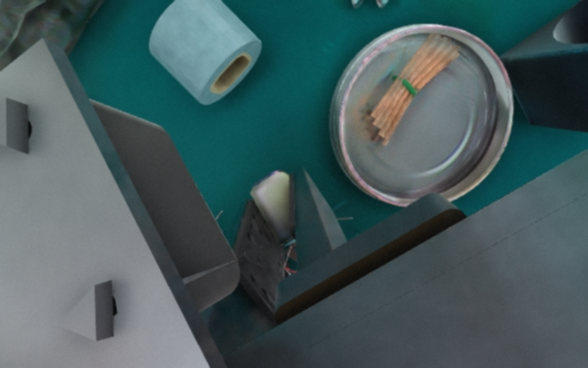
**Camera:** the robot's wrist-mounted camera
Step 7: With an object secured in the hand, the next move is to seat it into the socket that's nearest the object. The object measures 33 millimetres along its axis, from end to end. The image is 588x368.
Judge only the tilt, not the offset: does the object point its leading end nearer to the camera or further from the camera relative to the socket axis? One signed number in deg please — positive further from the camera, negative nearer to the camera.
+15
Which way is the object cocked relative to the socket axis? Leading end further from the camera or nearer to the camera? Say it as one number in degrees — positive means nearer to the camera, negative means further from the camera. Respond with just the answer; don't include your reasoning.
-15
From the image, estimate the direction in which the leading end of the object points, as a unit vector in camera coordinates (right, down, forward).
[-0.50, -0.84, 0.22]
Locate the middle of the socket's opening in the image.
[231, 74]
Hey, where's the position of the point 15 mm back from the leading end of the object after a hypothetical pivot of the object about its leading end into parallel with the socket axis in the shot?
[295, 206]
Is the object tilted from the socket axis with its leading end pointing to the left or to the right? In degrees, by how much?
Right, 14°
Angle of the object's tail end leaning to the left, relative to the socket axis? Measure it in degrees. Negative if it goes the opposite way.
+14
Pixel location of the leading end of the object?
[267, 179]
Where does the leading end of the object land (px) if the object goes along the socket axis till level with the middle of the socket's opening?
[197, 109]
